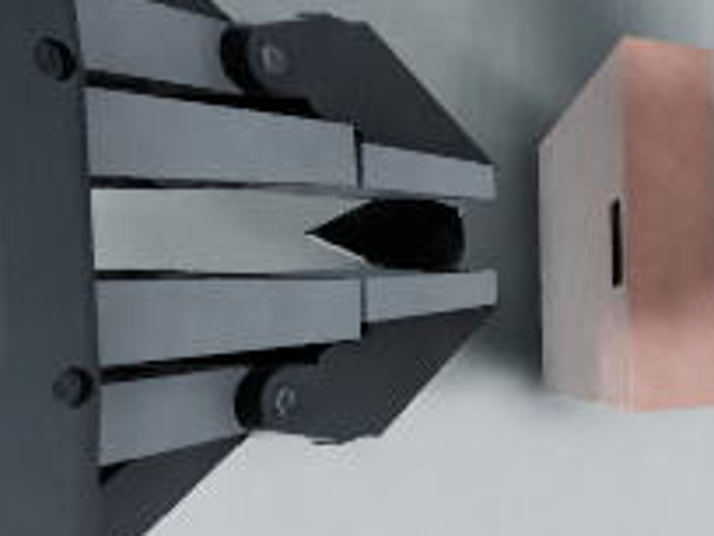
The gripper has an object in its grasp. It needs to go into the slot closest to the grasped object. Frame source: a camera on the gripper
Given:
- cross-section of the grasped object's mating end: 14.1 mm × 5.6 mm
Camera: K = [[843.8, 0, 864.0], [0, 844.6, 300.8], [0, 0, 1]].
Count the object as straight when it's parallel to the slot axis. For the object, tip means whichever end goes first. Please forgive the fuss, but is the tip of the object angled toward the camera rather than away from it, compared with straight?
Yes

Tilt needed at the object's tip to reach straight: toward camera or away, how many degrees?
Away, 14.2°

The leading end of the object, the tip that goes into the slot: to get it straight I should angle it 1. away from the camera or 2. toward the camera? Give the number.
1
